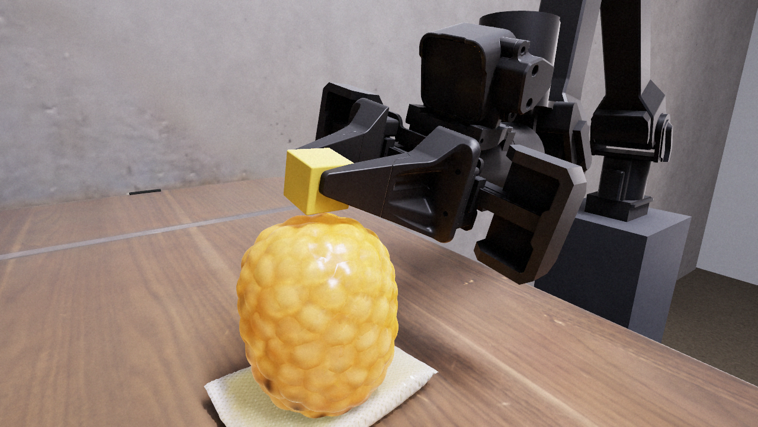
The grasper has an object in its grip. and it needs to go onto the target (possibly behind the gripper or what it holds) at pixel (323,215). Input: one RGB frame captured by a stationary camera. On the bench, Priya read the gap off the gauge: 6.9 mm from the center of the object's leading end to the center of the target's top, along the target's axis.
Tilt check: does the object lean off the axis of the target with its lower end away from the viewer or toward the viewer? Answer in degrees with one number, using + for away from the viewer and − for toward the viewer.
9

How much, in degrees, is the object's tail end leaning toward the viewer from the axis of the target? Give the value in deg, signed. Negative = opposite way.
9

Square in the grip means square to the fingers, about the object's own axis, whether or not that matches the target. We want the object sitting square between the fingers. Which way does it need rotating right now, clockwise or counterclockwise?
It needs rotating counterclockwise, by 5°.

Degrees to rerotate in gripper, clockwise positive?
-5°
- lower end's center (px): (315,202)
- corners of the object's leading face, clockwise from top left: (282,195), (323,190), (348,209), (306,216)
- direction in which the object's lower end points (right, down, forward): [-0.17, 0.89, 0.42]
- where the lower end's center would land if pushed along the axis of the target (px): (316,215)
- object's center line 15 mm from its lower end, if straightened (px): (314,173)
